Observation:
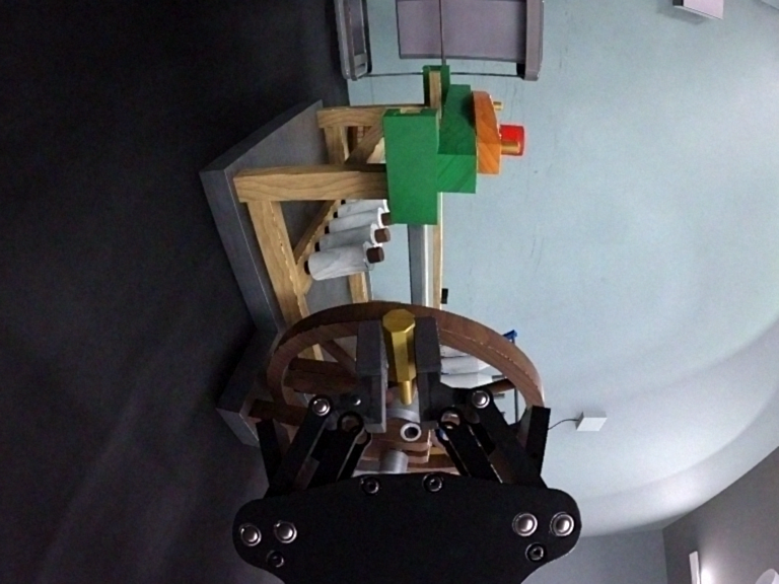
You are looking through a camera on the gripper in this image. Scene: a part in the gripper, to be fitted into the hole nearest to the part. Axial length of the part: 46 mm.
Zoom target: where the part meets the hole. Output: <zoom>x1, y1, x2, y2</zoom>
<zoom>350, 340, 460, 450</zoom>
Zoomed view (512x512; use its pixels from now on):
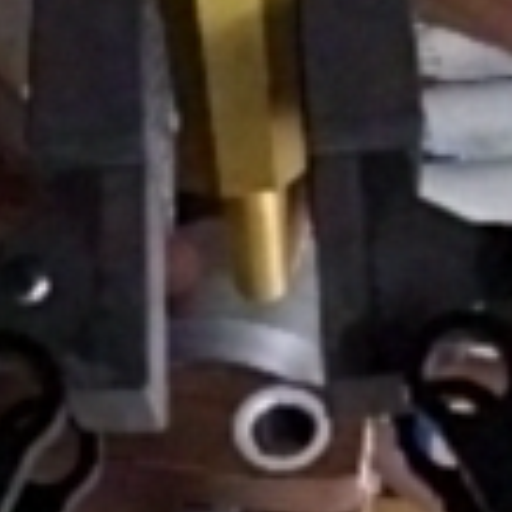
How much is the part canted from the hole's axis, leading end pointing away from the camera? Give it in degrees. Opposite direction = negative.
1
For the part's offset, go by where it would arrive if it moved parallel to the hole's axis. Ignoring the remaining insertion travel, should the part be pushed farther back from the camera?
No.
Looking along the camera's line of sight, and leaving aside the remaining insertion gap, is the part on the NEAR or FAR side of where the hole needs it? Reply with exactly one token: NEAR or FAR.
FAR
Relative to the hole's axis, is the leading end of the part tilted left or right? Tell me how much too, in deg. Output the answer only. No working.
left, 1°
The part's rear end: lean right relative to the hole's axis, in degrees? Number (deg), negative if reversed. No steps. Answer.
1
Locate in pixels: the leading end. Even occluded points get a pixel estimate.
[262, 282]
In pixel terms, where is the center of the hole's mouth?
[281, 428]
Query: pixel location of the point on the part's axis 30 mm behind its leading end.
[239, 62]
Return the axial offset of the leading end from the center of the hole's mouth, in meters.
0.022 m
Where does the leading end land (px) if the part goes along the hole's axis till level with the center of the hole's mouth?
[277, 407]
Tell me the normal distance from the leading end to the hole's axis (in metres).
0.002 m
